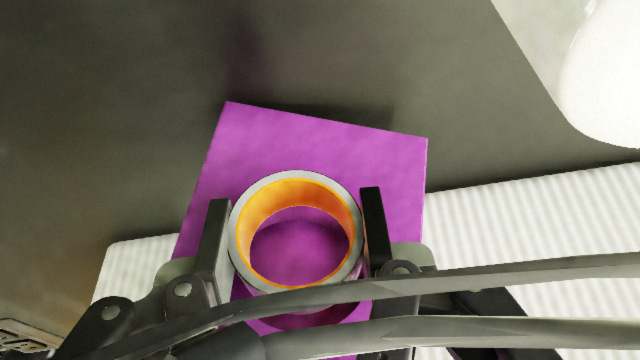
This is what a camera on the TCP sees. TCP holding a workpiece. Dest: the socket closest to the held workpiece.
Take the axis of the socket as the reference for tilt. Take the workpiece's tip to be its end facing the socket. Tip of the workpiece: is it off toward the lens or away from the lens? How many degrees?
Away from the lens, 6.9°

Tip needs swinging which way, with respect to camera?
Toward the camera.

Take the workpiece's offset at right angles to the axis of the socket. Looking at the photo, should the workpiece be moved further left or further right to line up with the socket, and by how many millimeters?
Further right, 0.9 mm

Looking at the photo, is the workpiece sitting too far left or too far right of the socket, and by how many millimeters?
Too far left, 0.9 mm

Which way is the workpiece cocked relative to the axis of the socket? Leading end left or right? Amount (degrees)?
4.6° right

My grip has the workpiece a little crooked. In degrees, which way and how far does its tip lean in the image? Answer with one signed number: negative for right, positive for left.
-4.6°

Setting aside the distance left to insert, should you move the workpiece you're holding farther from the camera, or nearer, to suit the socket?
Nearer

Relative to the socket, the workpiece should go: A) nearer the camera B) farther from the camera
A

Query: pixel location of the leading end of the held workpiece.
[300, 252]

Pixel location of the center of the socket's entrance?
[300, 263]

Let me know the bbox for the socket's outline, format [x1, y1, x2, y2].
[229, 203, 369, 332]

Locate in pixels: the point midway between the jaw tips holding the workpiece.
[296, 208]

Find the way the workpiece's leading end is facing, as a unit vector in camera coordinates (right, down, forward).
[0.00, 0.44, 0.90]

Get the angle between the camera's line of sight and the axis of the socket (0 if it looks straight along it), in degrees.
23.3

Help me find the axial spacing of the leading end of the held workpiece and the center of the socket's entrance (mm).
3.4

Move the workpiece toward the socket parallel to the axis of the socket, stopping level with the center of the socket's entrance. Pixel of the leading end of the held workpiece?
[299, 255]
